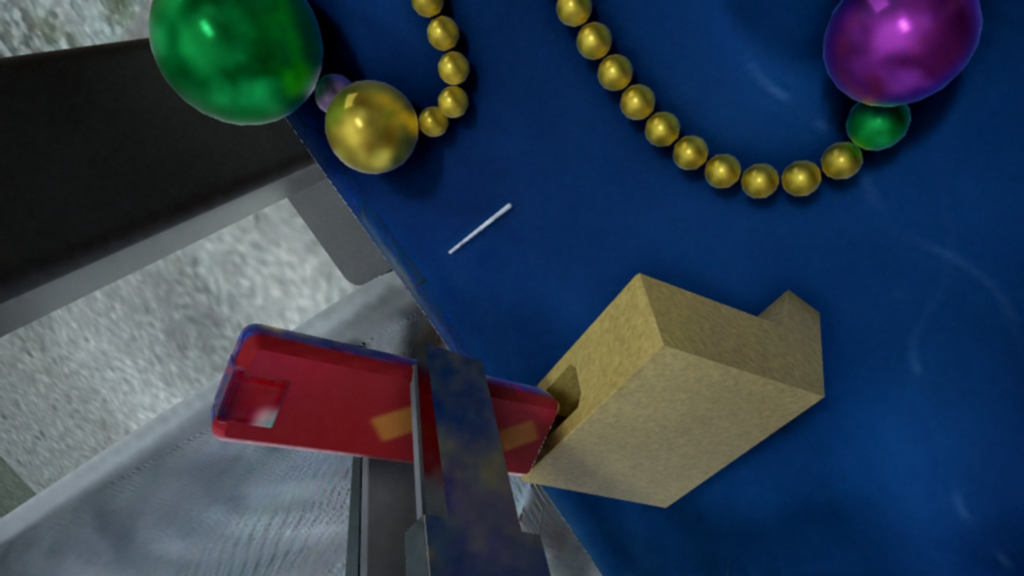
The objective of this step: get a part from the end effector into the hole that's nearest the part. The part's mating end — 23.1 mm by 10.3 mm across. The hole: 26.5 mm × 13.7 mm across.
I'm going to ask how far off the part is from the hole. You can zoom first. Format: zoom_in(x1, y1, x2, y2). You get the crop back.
zoom_in(190, 156, 610, 576)
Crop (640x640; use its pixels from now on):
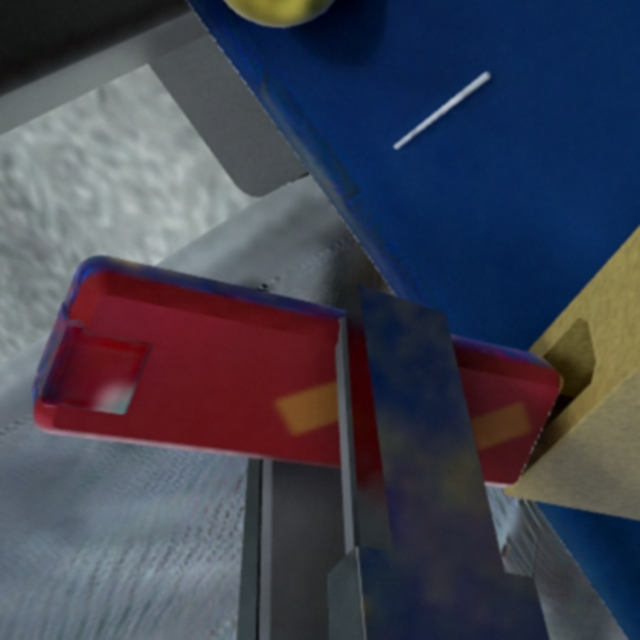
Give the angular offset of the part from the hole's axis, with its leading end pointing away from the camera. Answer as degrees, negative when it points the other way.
11
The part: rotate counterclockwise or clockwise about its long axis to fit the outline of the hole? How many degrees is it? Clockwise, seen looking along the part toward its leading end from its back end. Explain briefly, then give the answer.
Across its leading end, its midline runs from (506,476) to (557,367)
Matched to the hole, that would run from (495,452) to (571,390)
So it's rolled about 30° counterclockwise
Answer: 30° clockwise
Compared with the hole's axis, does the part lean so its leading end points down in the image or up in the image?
up
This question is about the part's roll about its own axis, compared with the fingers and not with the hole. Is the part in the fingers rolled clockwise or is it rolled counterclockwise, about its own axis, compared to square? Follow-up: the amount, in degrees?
25° counterclockwise
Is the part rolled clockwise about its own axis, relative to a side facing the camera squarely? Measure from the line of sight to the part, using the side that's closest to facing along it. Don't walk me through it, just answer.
yes
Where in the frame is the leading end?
(531,422)
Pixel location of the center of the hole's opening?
(552,383)
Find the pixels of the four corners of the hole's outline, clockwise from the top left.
(585,310), (598,375), (519,454), (512,390)
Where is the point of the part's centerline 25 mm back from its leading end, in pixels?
(413,401)
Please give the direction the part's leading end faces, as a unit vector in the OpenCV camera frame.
[0.79, 0.27, 0.55]
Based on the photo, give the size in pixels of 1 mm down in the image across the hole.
5.7
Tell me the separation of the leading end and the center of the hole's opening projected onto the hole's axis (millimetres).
2.3
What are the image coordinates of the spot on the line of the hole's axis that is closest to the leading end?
(541,380)
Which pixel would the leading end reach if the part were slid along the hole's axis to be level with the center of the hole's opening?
(542,425)
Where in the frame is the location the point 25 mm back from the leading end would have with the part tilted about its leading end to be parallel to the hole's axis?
(402,393)
